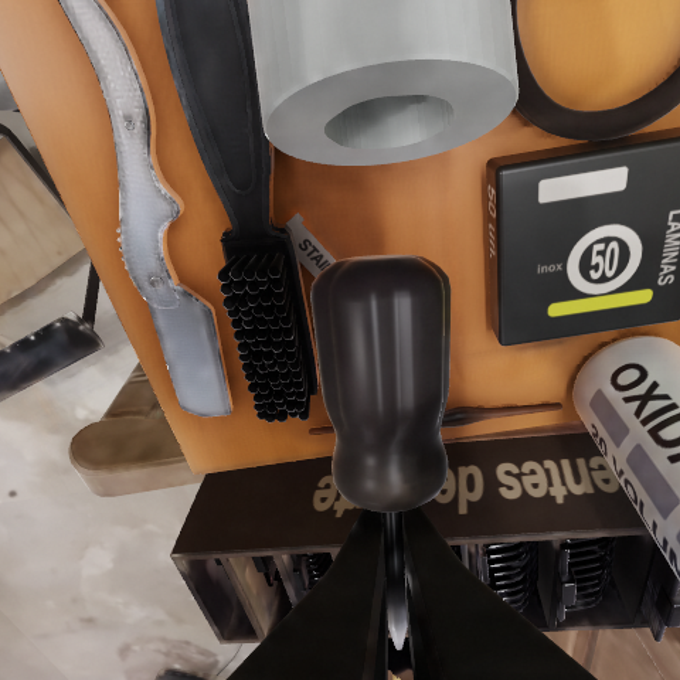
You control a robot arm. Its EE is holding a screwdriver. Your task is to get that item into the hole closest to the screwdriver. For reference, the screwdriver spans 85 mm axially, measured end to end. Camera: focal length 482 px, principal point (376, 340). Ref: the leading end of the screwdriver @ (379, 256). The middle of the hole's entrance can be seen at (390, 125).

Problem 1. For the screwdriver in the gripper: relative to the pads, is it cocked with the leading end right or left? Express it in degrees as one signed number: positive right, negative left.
-0.1
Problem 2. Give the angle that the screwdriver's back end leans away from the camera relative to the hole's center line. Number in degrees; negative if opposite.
9.7
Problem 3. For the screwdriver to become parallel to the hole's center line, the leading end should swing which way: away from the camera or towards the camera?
away
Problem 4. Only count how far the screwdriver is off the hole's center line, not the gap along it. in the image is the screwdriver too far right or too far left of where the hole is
too far left
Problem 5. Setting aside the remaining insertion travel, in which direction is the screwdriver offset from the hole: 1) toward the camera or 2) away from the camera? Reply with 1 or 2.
1
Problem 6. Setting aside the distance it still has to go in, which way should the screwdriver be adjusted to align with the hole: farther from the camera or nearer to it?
Farther
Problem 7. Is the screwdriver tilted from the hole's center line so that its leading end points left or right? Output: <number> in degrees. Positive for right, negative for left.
3.9
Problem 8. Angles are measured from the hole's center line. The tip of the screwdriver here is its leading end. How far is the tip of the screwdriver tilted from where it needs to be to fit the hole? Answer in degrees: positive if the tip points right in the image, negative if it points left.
+3.9°
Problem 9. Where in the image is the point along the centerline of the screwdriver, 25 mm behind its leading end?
(385, 388)
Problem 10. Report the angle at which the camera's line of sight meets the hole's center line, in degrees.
69.3
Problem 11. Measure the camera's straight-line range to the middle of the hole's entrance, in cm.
10.5 cm
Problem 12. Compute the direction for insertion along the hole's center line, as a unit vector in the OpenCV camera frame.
[-0.11, -0.99, -0.05]
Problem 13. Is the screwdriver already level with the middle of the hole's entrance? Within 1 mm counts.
no
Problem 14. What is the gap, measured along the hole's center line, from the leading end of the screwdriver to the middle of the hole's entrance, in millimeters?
26.9
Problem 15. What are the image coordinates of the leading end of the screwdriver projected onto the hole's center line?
(405, 260)
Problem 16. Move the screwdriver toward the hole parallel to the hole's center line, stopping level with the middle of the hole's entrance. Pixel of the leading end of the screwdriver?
(361, 104)
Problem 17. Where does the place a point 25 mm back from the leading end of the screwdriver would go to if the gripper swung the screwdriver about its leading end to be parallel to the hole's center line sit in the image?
(394, 393)
